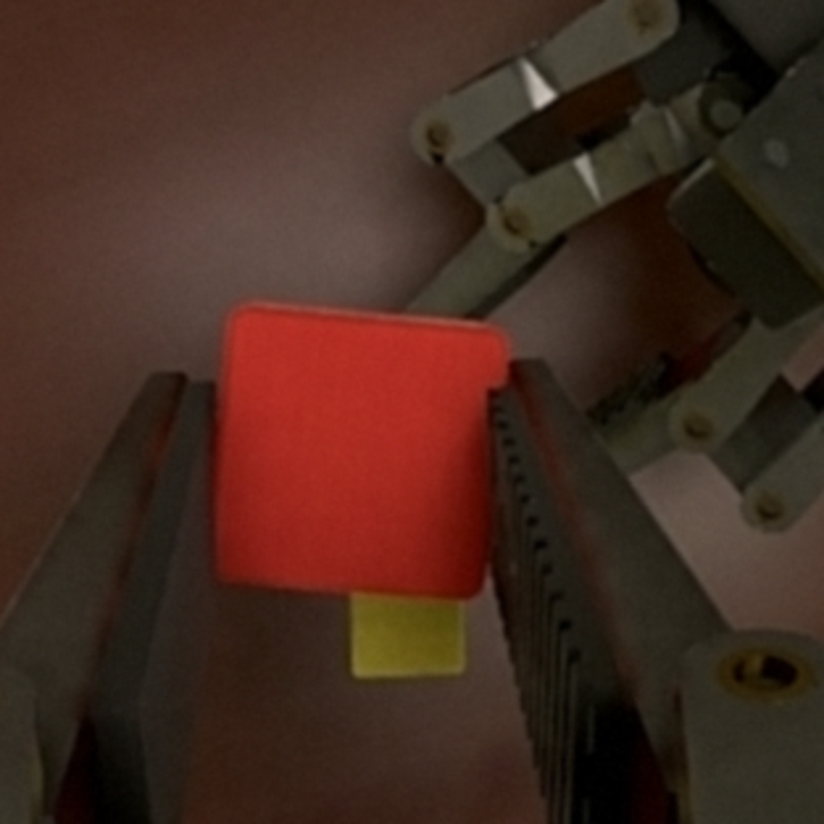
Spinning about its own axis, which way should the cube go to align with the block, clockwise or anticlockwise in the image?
It should go anticlockwise.

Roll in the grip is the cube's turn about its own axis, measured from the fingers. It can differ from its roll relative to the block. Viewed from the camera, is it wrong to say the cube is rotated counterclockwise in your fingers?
Yes

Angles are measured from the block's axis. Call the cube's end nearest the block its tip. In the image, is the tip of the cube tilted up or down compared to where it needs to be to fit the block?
up

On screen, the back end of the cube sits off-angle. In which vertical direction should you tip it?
Up

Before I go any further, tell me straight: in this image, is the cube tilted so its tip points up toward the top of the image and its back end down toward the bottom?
Yes

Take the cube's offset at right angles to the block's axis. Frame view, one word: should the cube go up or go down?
down

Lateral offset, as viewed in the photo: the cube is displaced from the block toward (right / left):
Left

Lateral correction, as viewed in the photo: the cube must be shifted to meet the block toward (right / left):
Right
